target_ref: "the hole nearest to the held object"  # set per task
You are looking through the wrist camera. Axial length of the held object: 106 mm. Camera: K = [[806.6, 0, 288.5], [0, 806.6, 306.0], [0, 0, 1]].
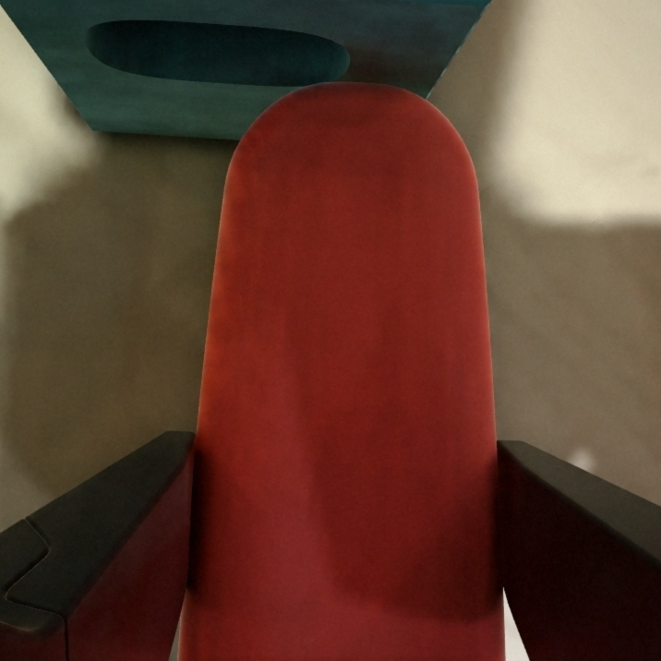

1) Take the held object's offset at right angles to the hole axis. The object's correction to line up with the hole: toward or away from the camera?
Toward
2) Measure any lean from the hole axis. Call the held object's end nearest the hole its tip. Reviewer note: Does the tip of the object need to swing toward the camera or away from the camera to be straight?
The tip needs to swing 3° toward the camera.
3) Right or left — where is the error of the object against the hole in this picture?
Right
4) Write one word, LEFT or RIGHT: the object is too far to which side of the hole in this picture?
RIGHT
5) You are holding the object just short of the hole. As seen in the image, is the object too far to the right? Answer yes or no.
Yes
